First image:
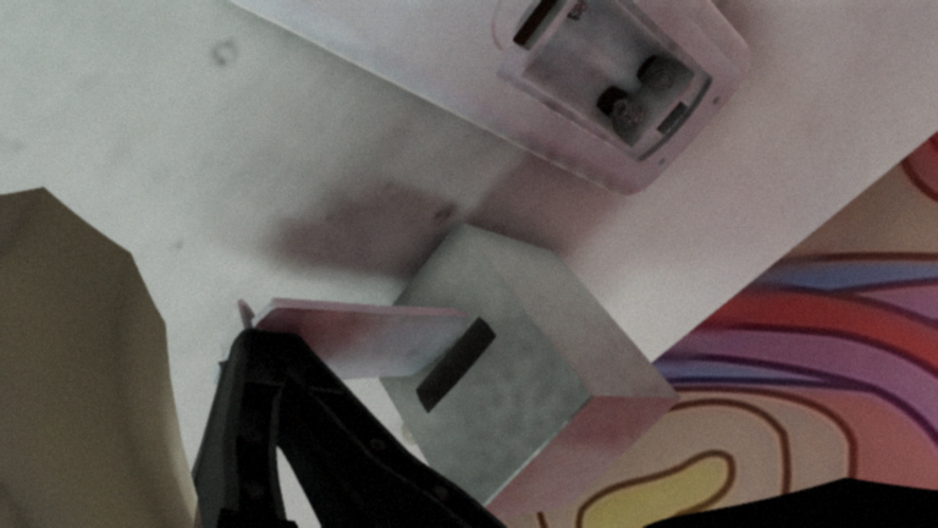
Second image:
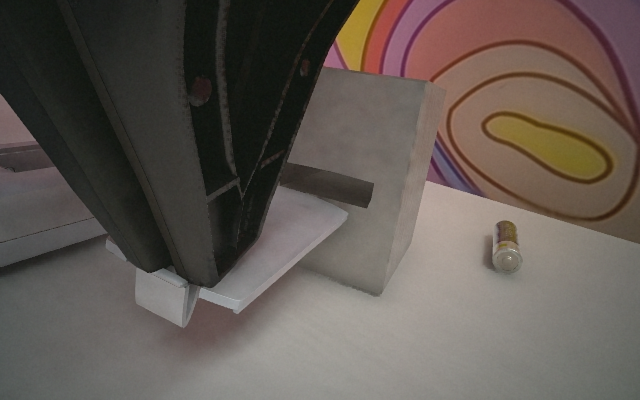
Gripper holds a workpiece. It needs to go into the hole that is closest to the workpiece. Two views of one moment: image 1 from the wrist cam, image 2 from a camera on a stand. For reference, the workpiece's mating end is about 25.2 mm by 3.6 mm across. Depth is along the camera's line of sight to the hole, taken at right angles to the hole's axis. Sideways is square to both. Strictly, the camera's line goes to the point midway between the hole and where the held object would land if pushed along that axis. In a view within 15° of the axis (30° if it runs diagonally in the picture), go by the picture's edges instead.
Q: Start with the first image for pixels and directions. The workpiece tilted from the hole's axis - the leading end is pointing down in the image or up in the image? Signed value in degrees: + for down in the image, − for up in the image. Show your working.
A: Leading end at (445, 344)
50 mm back along its center line: (286, 342)
If it were straight, that would be at (290, 327)
The difference has a component of 15.5 px down in the image
At about 4.88 px/mm, that's 15.5 / 4.88 = 3.2 mm
Its tail end leans asin(3.2 / 50) = 4° that way, so its leading end points up in the image
So: -4
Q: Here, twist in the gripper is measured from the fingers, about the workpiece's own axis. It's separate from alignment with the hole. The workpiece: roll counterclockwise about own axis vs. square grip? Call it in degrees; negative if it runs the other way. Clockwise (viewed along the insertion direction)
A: -5
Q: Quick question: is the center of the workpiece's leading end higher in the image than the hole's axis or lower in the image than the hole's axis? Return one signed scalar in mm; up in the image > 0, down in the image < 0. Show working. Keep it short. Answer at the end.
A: Leading end at (445, 344), hole at (454, 365)
Gap along the axis ≈ 1.6 mm
Pushed straight in, it lands at (449, 344)
Its miss has a component of 20.5 px up in the image
Scale that way ≈ 3.87 px/mm
Offset = 20.5 / 3.87 = 5.3 mm
So: 5.3
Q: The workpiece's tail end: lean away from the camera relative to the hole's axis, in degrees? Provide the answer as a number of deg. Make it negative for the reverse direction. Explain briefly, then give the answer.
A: Leading end at (445, 344)
50 mm back along its center line: (286, 342)
If it were straight, that would be at (290, 327)
The difference has a component of 1.9 px away from the camera
At about 3.03 px/mm, that's 1.9 / 3.03 = 0.6 mm
Its tail end leans asin(0.6 / 50) = 1° that way, so its leading end points towards the camera
So: 1
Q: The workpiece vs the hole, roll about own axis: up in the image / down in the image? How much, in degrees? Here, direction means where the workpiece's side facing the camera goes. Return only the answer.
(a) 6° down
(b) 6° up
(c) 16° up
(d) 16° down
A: a
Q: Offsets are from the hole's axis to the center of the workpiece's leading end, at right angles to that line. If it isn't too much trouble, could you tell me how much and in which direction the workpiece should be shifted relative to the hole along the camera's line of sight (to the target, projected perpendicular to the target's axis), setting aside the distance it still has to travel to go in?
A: 2.2 mm toward the camera
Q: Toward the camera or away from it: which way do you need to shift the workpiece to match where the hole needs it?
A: Toward
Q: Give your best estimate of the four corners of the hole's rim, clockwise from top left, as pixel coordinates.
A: (480, 314), (497, 337), (428, 415), (414, 391)
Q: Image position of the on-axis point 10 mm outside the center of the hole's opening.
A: (428, 363)
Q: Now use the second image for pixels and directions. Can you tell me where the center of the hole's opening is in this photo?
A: (323, 183)
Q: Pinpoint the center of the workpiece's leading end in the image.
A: (311, 199)
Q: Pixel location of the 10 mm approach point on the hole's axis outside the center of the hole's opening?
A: (309, 189)
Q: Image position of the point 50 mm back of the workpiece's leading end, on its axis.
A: (211, 252)
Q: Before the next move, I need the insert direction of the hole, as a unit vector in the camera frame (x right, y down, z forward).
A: [0.39, -0.20, 0.90]
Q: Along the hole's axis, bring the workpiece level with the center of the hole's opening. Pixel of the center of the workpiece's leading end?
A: (313, 198)
